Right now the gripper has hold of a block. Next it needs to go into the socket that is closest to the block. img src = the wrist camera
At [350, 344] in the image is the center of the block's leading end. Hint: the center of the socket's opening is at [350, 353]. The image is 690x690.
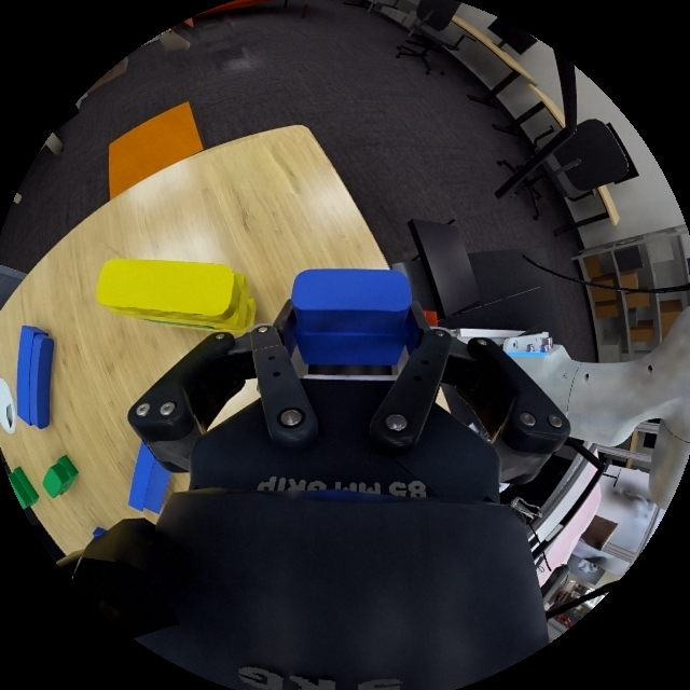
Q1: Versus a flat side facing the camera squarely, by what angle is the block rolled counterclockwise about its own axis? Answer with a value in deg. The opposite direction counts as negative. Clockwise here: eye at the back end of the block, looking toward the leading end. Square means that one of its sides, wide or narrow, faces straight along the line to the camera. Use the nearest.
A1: 0
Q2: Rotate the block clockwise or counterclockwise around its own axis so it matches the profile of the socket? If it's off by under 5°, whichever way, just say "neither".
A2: neither
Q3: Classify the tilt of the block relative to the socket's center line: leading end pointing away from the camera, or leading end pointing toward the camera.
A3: Away
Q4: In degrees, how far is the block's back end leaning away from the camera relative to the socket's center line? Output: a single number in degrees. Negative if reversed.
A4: -3
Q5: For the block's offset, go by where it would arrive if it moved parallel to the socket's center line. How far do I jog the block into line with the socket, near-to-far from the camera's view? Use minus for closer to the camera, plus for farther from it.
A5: -3.6 mm
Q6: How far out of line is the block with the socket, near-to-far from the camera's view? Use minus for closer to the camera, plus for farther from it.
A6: +3.6 mm
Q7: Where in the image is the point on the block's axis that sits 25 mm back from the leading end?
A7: [351, 324]
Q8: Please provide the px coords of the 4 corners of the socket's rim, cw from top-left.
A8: [306, 333], [394, 334], [398, 375], [302, 374]
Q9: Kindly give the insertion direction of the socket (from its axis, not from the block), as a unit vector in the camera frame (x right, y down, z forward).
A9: [0.00, 0.53, 0.85]
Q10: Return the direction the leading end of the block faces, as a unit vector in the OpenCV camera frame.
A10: [0.02, 0.48, 0.88]
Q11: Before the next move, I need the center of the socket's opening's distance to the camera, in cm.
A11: 17.7 cm
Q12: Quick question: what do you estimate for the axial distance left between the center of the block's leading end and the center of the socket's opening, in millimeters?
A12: 6.2
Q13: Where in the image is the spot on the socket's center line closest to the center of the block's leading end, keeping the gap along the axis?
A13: [350, 348]
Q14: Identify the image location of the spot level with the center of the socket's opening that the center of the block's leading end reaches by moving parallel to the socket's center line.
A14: [350, 348]
